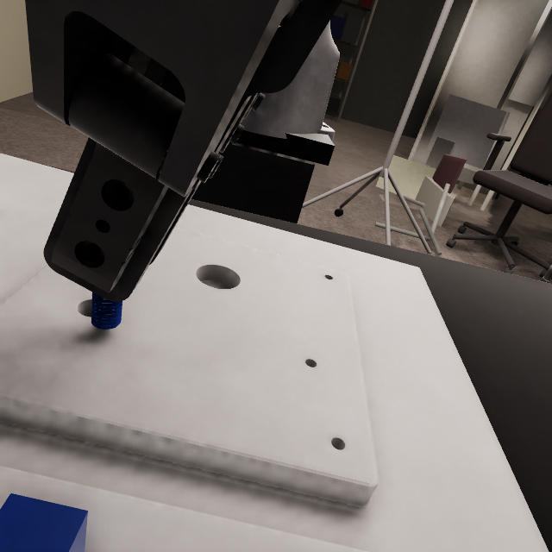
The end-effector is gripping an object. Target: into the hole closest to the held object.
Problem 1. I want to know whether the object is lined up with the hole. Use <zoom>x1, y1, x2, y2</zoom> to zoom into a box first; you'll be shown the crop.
<zoom>70, 280, 170, 380</zoom>
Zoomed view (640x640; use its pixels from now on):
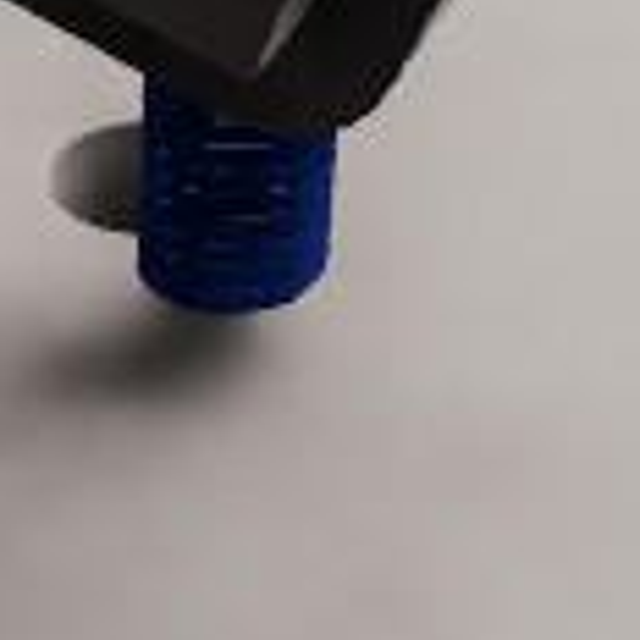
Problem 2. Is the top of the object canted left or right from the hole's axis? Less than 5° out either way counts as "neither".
neither
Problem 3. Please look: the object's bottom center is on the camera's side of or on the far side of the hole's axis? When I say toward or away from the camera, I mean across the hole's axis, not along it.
Camera's side
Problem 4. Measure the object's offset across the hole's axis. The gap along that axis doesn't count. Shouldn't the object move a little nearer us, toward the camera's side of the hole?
No
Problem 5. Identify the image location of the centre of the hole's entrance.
(149, 175)
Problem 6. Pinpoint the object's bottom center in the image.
(233, 265)
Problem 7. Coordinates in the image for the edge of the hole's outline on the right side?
(248, 180)
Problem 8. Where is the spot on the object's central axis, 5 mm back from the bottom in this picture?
(238, 175)
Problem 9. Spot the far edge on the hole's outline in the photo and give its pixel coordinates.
(154, 121)
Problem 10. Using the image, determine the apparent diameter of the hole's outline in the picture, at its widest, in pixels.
200
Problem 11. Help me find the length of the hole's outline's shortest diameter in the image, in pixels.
111
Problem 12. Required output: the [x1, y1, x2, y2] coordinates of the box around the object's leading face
[136, 211, 327, 322]
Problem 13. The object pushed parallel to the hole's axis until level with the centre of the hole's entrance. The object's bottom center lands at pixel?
(228, 323)
